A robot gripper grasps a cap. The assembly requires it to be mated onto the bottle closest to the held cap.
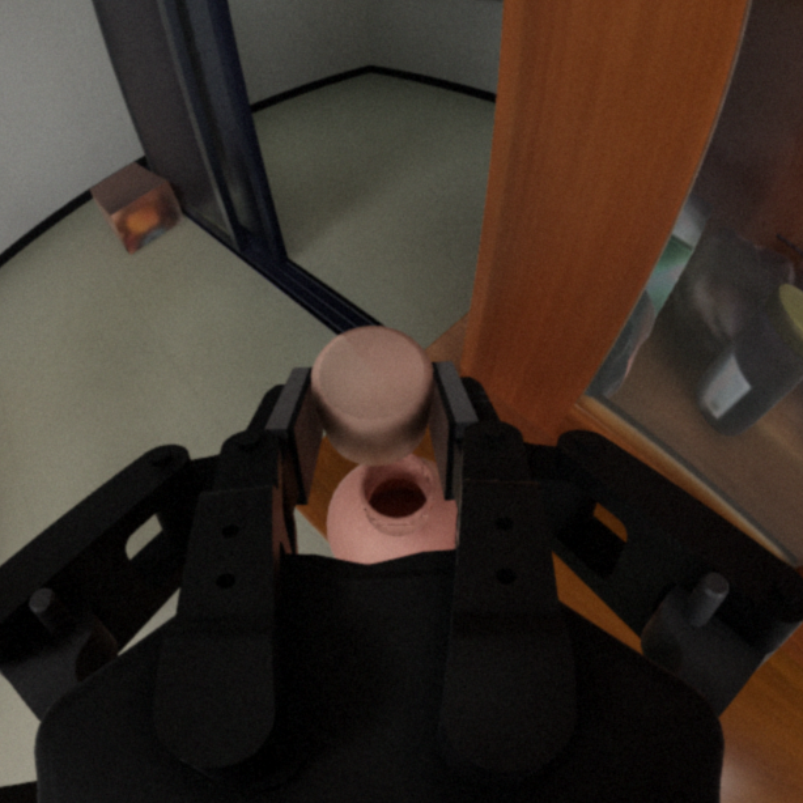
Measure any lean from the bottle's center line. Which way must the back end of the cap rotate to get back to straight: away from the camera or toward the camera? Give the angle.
Away from the camera, 4°
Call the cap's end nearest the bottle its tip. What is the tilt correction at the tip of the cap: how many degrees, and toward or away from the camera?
4° toward the camera
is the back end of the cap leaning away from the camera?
no
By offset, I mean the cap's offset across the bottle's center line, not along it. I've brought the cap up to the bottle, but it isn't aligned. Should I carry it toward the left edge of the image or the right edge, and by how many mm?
The right edge, 5 mm
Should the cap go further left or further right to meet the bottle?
right
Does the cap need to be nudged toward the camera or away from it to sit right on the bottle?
Toward it
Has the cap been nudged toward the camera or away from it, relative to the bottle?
Away from it
